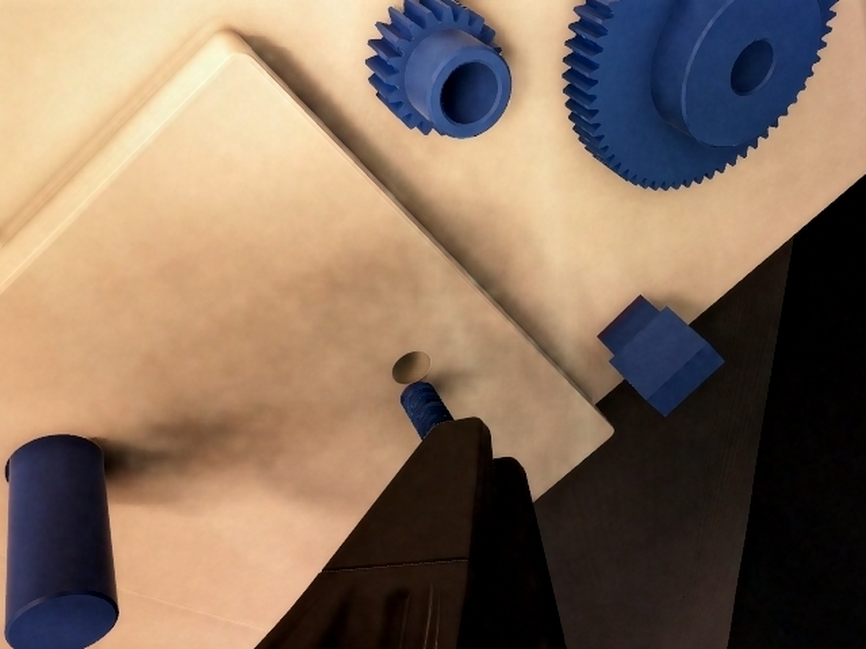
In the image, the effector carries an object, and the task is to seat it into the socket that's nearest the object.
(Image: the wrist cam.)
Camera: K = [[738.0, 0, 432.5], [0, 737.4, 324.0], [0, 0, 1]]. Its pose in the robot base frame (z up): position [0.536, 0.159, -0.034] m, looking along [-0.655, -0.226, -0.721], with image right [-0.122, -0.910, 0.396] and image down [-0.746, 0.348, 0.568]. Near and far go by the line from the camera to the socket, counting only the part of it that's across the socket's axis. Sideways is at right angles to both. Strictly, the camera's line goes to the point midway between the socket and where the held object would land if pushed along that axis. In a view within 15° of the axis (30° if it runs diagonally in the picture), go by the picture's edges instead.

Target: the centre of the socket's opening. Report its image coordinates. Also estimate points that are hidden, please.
[411, 368]
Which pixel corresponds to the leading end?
[416, 395]
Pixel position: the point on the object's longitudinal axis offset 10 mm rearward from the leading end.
[432, 421]
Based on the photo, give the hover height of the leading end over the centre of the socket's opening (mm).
2 mm
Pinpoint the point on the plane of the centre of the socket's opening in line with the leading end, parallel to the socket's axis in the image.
[413, 389]
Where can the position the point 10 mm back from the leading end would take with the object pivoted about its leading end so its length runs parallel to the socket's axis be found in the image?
[434, 424]
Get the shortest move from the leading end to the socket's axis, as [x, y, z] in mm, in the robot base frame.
[6.6, -0.6, 0.0]
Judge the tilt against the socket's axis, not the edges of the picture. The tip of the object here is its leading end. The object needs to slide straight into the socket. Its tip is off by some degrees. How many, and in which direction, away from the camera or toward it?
6.6 degrees, away from the camera.
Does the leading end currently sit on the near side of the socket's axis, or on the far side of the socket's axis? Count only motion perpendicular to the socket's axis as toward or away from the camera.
far side
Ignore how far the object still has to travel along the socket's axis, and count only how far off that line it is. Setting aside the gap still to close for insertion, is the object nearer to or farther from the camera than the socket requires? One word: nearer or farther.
farther
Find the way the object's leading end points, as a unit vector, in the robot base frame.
[-0.11, -0.02, -0.99]
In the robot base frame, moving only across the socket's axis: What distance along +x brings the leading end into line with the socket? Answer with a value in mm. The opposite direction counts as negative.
7
